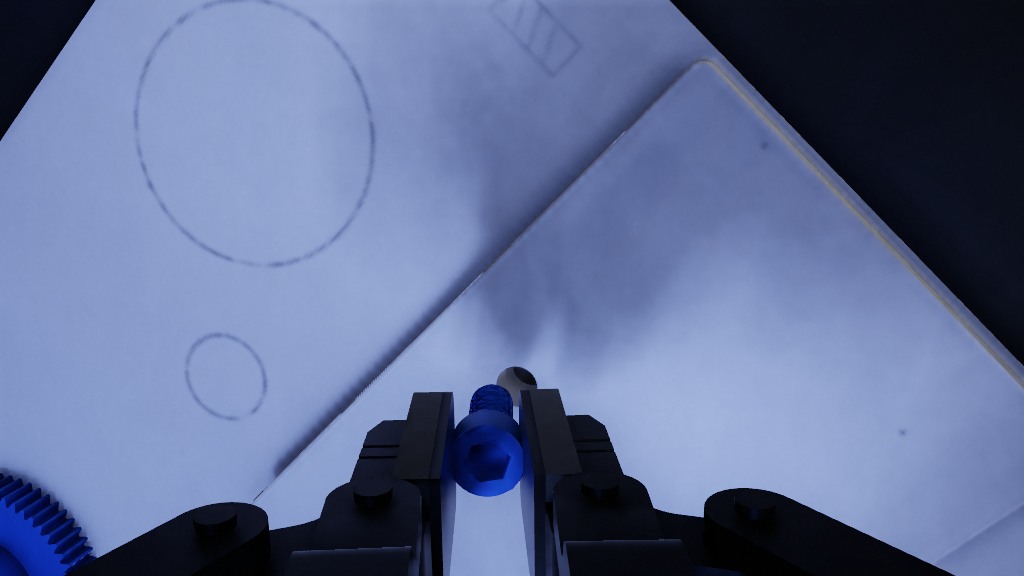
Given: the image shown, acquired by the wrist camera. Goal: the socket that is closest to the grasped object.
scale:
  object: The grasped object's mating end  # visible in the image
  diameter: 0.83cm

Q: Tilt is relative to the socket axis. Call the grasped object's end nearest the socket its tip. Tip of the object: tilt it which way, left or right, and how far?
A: 14° to the right
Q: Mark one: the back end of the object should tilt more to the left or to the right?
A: left
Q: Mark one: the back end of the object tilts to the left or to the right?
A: right
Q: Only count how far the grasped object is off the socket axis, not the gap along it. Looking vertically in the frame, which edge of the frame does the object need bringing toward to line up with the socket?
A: The bottom edge
